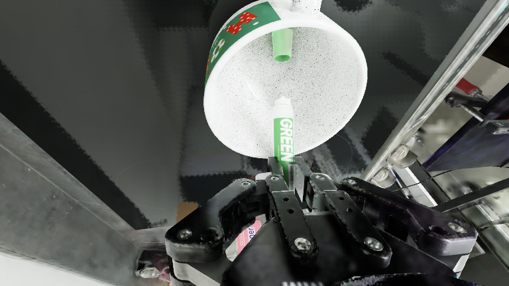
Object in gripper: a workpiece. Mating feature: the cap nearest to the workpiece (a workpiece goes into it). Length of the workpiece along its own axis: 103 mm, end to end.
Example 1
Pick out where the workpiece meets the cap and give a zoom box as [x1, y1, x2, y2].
[210, 20, 350, 160]
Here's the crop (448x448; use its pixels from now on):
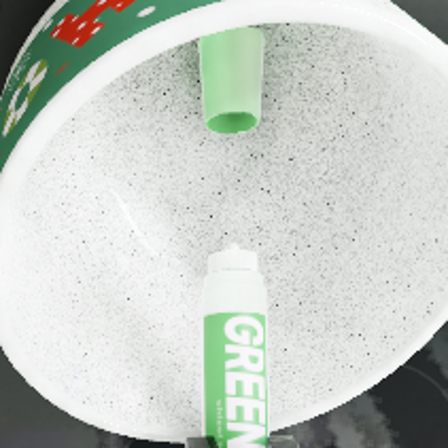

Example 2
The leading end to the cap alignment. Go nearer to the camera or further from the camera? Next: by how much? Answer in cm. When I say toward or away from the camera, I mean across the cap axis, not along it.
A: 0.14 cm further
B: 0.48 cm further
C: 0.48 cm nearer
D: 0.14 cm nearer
B

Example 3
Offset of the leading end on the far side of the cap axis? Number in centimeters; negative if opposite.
-0.48

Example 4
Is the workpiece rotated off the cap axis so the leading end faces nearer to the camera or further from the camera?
Further

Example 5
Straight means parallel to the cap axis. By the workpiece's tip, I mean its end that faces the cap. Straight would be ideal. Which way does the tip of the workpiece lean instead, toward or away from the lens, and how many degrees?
Away from the lens, 5°
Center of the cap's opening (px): (231, 123)
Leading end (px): (232, 243)
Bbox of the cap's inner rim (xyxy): [206, 112, 257, 133]
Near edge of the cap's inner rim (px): (231, 112)
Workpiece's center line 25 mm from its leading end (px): (233, 332)
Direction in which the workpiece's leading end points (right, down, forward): [0.00, -1.00, 0.08]
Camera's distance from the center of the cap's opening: 20.2 cm
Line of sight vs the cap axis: 68°
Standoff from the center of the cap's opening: 3.56 cm
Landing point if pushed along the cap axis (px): (231, 115)
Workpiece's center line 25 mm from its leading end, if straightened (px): (232, 333)
